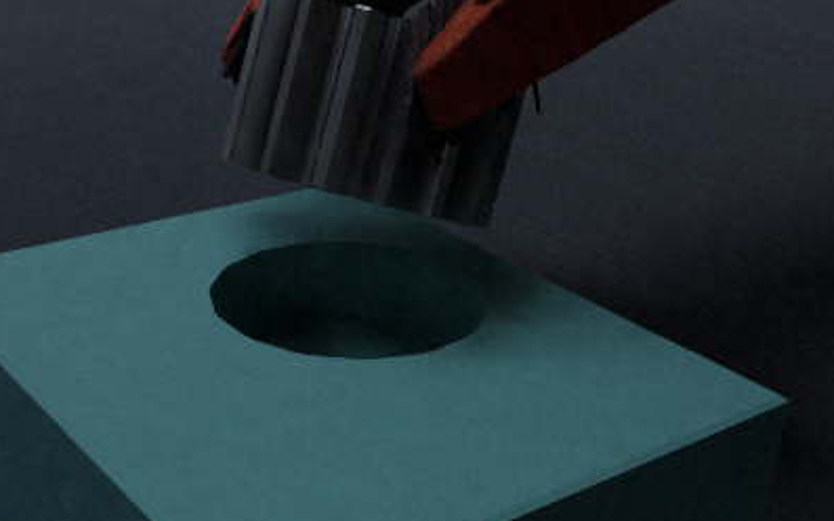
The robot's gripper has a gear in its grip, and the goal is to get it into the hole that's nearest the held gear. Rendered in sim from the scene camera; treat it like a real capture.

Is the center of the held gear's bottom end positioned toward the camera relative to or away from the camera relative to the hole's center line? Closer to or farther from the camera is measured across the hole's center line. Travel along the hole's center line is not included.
away
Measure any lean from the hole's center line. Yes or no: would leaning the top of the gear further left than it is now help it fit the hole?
yes
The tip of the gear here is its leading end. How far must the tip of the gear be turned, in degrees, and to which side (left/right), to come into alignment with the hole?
11.8 degrees, right
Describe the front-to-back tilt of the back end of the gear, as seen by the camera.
Leaning away from the camera
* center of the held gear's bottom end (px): (354, 193)
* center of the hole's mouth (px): (349, 294)
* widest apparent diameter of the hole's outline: 278 px
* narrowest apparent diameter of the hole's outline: 117 px
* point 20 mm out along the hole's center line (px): (354, 171)
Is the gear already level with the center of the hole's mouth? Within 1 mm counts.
no
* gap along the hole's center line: 14.2 mm
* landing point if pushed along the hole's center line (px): (350, 278)
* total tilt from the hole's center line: 21.2°
